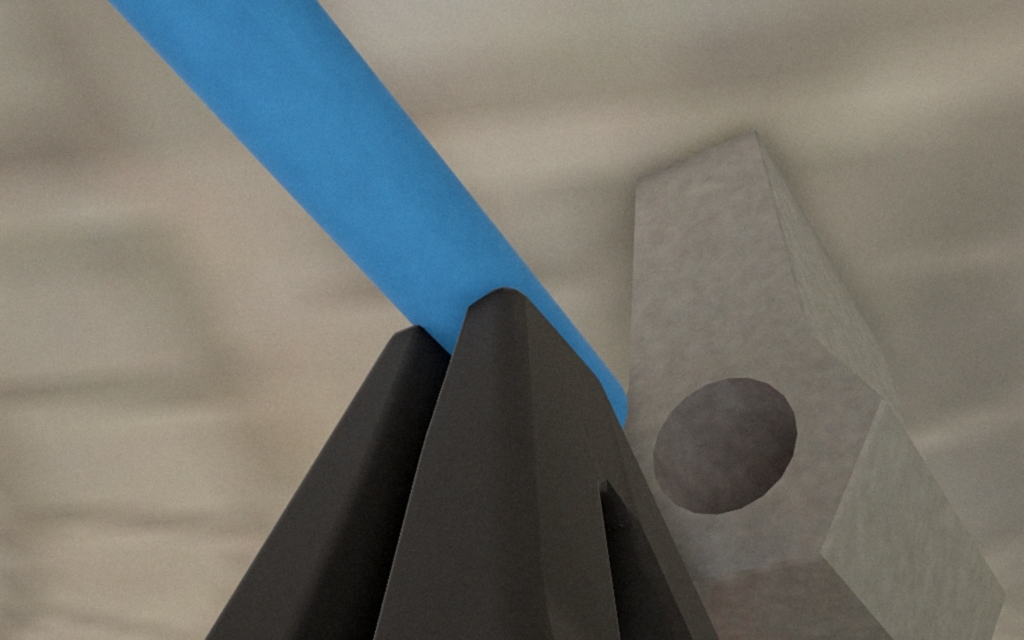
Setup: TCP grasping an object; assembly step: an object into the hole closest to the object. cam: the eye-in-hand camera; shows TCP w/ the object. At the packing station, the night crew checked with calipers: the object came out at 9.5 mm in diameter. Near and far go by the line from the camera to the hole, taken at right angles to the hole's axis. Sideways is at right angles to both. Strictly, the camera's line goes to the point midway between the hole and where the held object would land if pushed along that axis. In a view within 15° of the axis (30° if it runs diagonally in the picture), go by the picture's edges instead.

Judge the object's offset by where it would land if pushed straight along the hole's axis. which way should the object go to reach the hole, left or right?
right
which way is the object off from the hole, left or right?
left
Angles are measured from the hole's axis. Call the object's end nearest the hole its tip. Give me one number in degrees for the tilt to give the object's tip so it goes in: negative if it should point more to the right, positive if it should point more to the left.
-3°
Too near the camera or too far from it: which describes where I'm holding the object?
Too far from it.
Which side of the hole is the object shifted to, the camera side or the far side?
The far side, 4.7 mm.
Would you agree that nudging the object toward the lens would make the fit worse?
No
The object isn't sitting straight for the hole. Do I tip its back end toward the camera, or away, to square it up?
Away
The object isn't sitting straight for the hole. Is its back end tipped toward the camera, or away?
Toward
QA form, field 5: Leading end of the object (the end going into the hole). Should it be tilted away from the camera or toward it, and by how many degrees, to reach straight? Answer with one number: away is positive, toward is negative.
-5°
